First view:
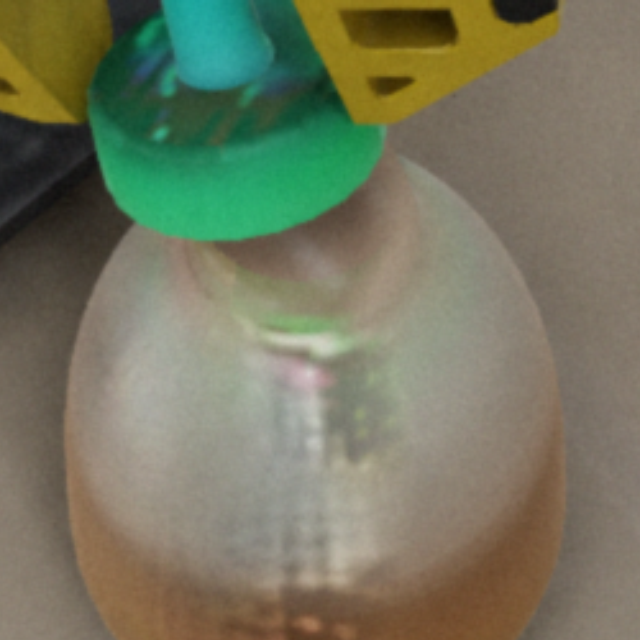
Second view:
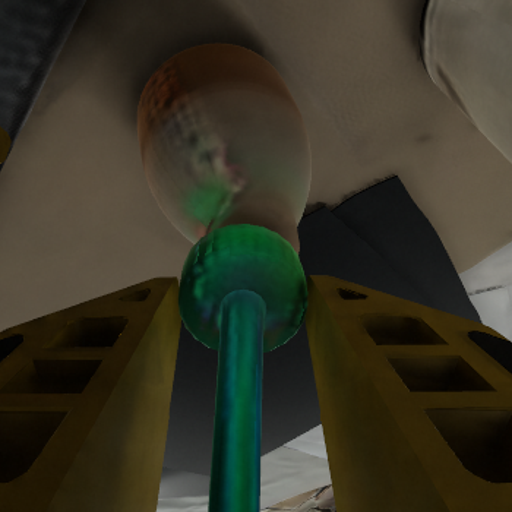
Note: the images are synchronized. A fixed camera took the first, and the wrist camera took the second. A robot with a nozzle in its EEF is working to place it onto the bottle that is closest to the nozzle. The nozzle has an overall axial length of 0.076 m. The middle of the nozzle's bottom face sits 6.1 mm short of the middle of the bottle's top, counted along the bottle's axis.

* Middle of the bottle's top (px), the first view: (300, 189)
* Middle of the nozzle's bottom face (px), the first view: (246, 152)
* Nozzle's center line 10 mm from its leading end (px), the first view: (229, 81)
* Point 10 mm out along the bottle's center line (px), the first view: (296, 140)
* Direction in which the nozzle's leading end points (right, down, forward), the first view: [0.12, 0.73, 0.68]
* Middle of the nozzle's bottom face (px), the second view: (242, 276)
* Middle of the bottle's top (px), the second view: (258, 256)
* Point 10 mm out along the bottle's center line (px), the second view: (267, 285)
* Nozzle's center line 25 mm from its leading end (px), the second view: (243, 349)
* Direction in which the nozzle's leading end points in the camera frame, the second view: [0.02, -0.31, 0.95]
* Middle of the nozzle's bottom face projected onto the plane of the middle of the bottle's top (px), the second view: (238, 259)
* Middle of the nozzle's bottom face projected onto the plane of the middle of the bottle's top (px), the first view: (249, 182)
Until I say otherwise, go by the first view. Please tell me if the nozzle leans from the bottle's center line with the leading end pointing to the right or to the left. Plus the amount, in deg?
Right, 6 degrees
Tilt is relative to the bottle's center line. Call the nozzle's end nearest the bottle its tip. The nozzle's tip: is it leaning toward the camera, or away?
toward
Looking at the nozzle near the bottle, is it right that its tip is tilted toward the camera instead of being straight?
Yes
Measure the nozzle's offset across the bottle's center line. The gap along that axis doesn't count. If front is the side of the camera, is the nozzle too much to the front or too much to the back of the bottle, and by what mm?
Too much to the back, 1.6 mm.
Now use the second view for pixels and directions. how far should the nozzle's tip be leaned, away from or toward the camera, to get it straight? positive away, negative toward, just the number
-19°
